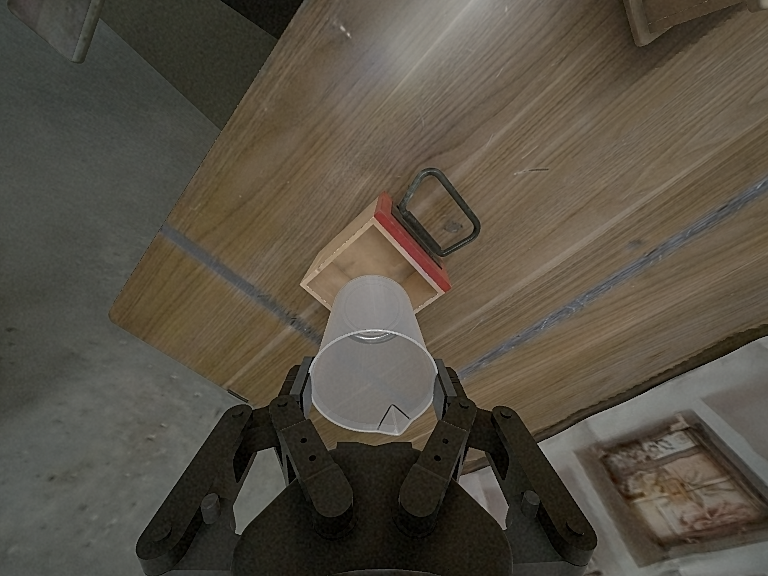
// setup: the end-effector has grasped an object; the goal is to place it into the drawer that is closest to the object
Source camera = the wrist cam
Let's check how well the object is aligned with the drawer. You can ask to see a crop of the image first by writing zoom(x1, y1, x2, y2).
zoom(130, 100, 520, 490)
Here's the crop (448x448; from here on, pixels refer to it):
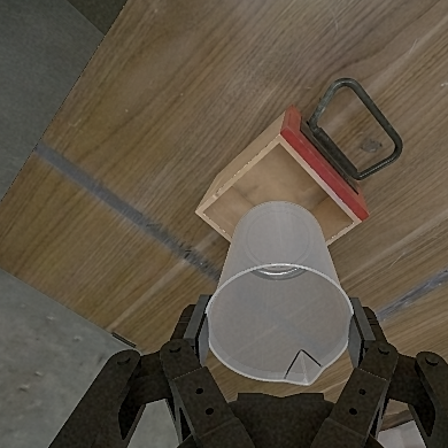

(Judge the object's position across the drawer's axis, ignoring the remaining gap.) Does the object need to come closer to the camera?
No.

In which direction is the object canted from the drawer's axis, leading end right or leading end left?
left

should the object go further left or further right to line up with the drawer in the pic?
further left

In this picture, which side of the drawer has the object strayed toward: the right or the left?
It has strayed toward the right.

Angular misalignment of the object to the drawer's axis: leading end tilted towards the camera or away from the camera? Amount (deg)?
away, 6.8 degrees

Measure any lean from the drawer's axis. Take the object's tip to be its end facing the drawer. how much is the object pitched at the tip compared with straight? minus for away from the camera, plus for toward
-6.8°
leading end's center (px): [278, 239]
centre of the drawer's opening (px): [278, 217]
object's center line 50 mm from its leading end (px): [278, 276]
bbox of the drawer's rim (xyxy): [201, 142, 354, 276]
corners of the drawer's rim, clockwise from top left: [201, 212], [279, 142], [354, 222], [277, 276]
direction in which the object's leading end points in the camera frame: [-0.05, -0.40, 0.91]
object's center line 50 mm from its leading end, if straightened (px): [272, 283]
